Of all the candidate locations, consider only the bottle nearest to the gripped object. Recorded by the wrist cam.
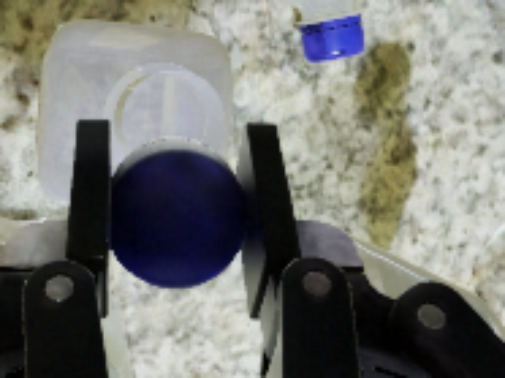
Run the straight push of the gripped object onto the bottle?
No. Tilt the gripped object's rear end 10 degrees right and 5 degrees toward the top of the picture, pivoting on its leading end. Move the gripped object 2.5 mm right and 17.7 mm toward the top of the picture. Then guide it straight on.

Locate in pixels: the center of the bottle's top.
[174, 123]

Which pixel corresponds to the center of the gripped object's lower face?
[172, 201]

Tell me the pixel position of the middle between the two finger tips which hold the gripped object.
[173, 150]

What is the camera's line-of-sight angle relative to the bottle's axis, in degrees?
13 degrees

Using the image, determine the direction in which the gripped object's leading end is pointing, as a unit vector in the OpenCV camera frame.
[-0.08, -0.17, 0.98]

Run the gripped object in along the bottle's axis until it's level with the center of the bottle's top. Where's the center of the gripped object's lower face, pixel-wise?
[164, 195]

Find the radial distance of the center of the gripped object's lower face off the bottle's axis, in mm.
17.9 mm
